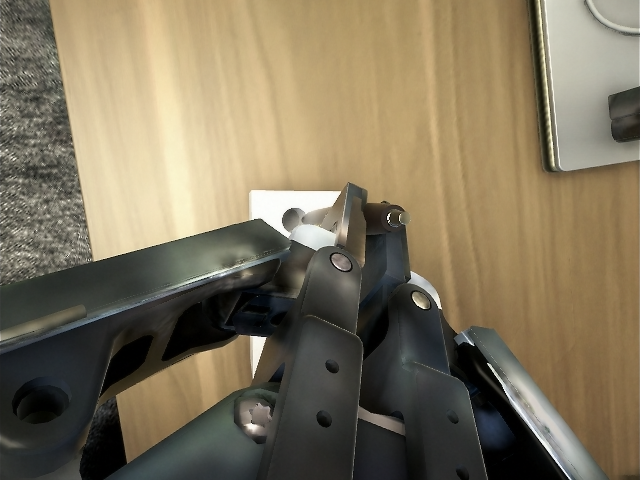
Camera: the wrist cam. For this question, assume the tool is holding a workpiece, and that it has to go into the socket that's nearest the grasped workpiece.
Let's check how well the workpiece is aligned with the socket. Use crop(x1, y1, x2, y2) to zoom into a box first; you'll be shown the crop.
crop(260, 160, 360, 260)
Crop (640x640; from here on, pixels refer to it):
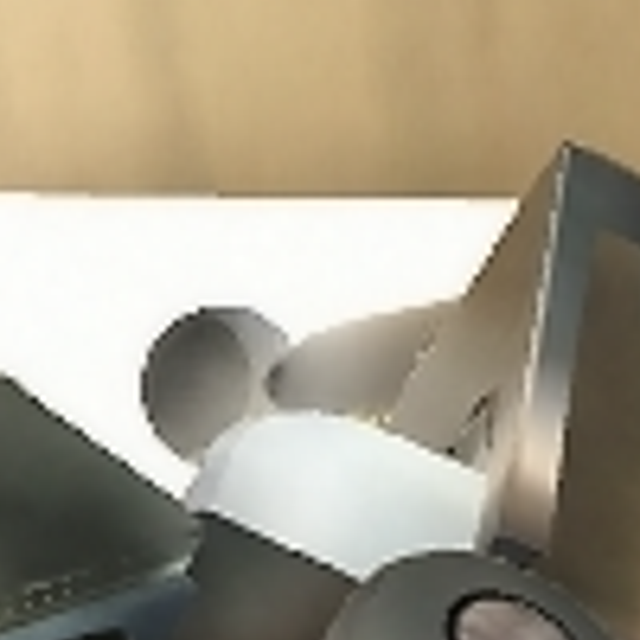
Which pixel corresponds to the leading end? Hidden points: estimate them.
(294, 383)
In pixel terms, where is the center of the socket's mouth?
(223, 388)
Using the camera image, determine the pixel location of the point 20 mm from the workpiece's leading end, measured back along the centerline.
(337, 383)
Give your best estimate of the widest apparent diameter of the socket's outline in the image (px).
168 px
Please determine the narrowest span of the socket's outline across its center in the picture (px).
164 px
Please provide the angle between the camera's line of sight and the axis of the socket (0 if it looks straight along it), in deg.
8.2°
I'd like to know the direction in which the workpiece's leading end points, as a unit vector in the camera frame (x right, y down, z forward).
[-0.20, -0.04, 0.98]
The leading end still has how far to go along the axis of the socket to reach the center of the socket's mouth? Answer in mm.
Unclear when looking along the axis: about 0 to 9 mm. A side view would help.
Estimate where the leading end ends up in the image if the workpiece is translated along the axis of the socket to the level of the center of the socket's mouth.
(290, 383)
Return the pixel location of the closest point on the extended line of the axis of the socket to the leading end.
(226, 388)
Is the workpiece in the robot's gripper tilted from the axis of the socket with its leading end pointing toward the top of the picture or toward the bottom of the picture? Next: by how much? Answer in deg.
Down, 1.5°
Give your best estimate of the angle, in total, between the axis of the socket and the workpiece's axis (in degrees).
1.5°
